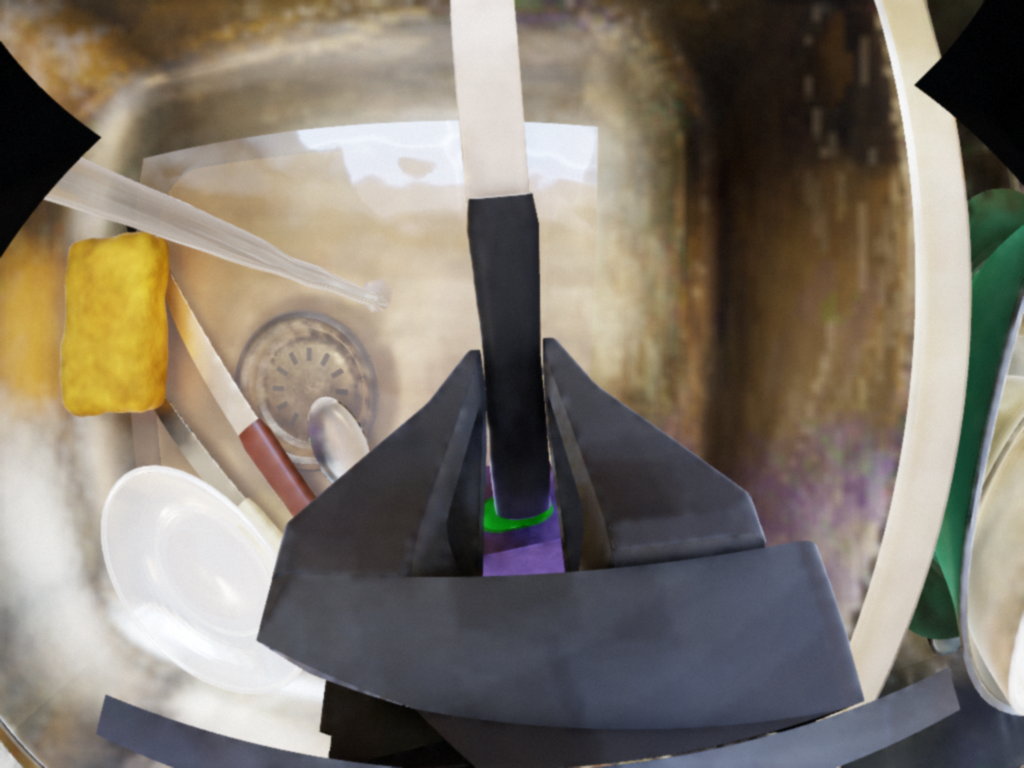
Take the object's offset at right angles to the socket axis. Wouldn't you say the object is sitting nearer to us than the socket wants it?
Yes

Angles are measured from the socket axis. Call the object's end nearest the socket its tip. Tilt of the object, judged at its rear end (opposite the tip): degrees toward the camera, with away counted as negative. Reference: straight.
2°

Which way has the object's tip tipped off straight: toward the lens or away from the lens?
Away from the lens, by 2°.

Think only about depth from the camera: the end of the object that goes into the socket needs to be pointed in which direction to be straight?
Toward the camera

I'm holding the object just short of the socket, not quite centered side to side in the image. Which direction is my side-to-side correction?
Leftward.

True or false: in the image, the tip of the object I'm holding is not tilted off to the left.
False

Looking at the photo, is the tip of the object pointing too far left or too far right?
It's pointing too far left.

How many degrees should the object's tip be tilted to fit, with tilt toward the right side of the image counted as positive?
5°
